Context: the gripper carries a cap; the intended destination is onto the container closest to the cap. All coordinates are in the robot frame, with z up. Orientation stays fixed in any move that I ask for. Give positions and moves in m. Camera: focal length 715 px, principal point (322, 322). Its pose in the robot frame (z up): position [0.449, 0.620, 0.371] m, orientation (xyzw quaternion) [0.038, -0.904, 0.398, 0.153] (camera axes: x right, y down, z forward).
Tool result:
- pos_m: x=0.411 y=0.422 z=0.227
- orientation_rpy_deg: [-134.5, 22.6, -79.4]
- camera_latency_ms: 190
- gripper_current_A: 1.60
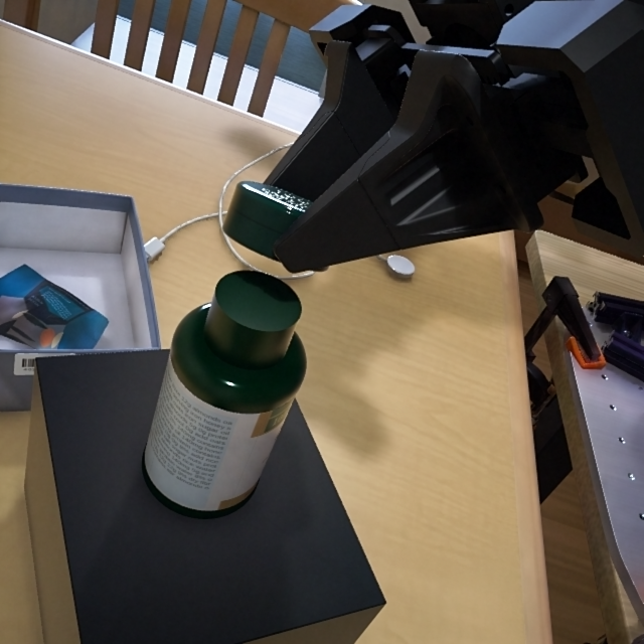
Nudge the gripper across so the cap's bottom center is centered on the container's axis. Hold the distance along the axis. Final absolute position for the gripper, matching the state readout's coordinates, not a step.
x=0.413 y=0.434 z=0.227
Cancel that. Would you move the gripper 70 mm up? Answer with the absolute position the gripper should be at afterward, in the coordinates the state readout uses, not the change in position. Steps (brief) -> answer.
Now at x=0.411 y=0.422 z=0.227
Move by x=0.000 y=0.000 z=0.070
x: 0.411 + 0.000 = 0.411
y: 0.422 + 0.000 = 0.422
z: 0.227 + 0.070 = 0.297
Answer: x=0.411 y=0.422 z=0.297
